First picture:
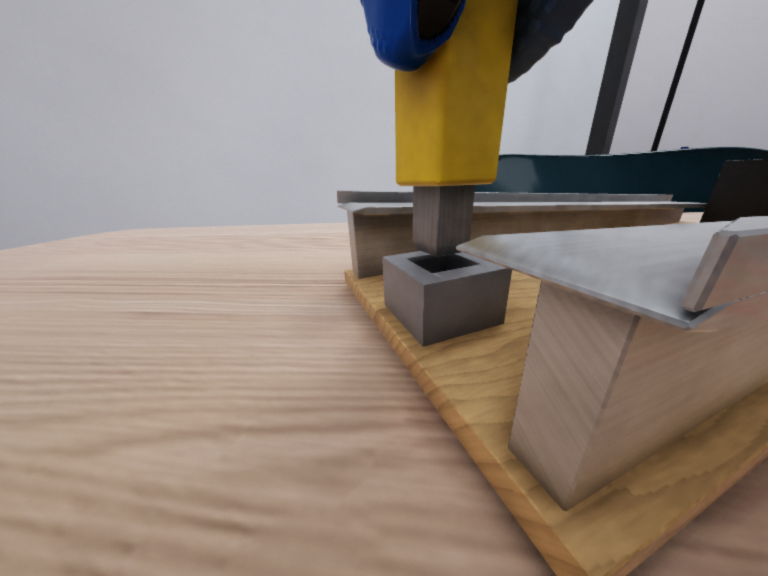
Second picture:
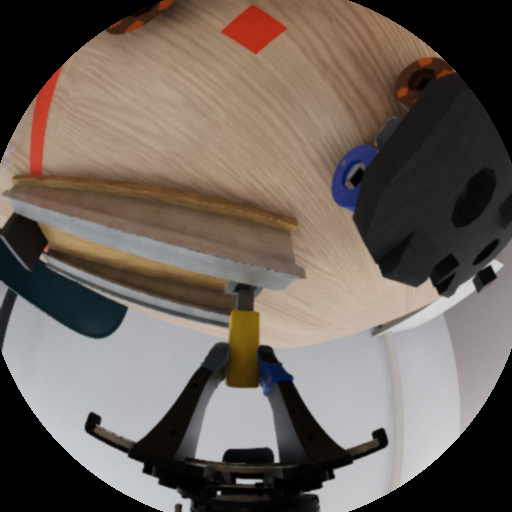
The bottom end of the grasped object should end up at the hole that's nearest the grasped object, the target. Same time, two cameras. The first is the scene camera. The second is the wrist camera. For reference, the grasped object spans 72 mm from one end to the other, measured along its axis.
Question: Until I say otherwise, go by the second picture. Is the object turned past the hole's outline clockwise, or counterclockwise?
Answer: counterclockwise
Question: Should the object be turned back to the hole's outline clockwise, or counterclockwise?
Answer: clockwise
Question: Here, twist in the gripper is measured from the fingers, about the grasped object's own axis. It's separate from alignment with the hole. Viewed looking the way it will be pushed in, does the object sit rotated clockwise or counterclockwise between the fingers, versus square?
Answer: clockwise
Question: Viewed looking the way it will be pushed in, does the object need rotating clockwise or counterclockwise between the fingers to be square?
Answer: counterclockwise
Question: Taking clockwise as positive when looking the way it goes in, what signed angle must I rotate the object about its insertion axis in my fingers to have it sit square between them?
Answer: -5°
